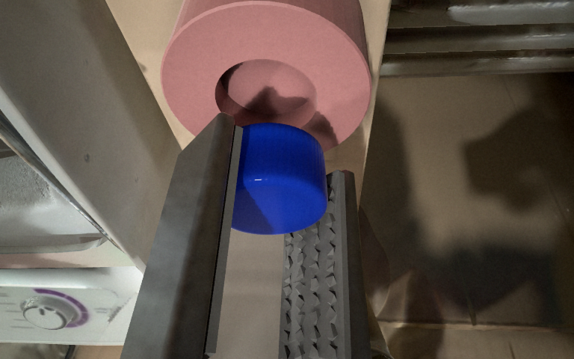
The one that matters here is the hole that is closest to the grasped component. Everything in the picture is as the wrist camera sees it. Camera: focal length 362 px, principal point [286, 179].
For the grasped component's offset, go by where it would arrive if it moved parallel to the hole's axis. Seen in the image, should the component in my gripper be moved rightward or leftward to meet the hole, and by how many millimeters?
Leftward, 2.4 mm

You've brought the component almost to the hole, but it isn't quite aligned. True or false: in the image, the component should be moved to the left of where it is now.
True

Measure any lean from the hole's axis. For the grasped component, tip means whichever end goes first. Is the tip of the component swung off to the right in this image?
No.

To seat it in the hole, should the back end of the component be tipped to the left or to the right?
left

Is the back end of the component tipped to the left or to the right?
right

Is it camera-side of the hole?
No.
